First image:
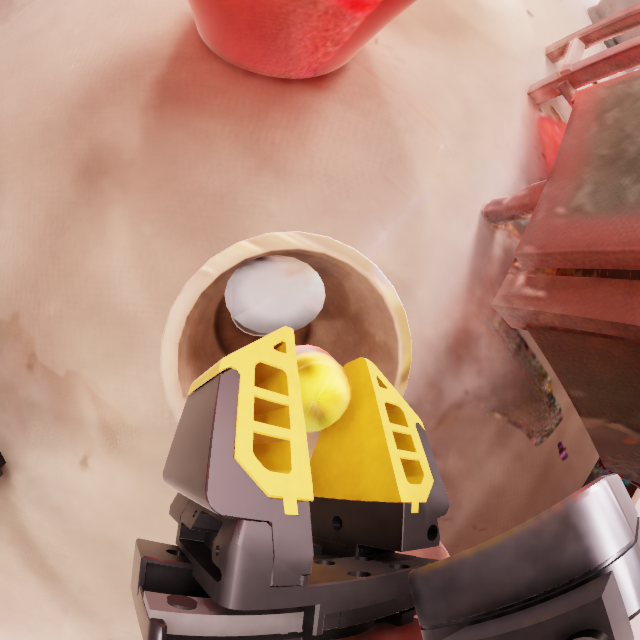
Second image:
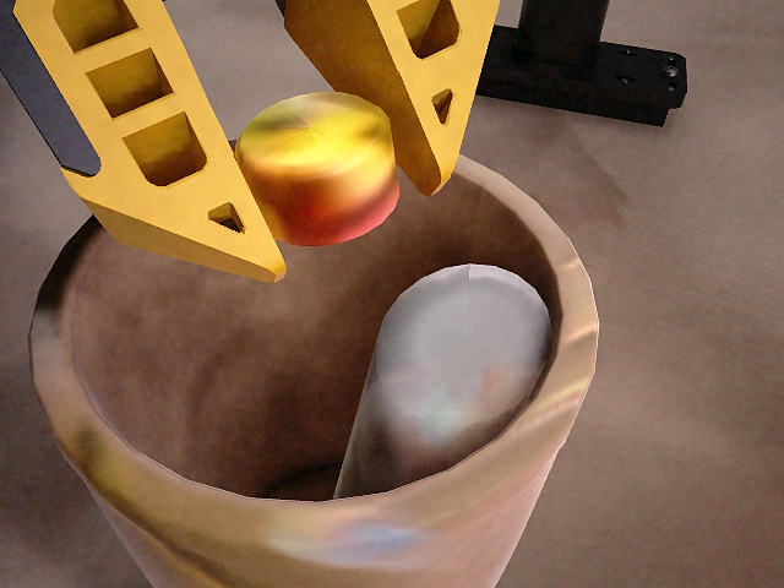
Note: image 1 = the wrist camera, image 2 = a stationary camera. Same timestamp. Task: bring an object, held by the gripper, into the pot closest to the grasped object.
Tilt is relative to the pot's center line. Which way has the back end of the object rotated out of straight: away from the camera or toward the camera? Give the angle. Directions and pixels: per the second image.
Away from the camera, 2°
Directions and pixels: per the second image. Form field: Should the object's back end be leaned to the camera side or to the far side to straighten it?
The back end should be leaned 2° to the camera side.
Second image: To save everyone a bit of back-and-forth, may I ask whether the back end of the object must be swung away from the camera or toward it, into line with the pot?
Toward
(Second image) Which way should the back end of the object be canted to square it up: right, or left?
It should be canted right.
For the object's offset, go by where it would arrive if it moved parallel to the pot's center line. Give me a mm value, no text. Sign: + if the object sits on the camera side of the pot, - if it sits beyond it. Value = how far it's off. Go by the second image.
-0.7
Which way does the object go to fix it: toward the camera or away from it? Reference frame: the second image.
Toward the camera, 0.7 mm.
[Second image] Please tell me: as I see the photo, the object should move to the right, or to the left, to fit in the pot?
To the left
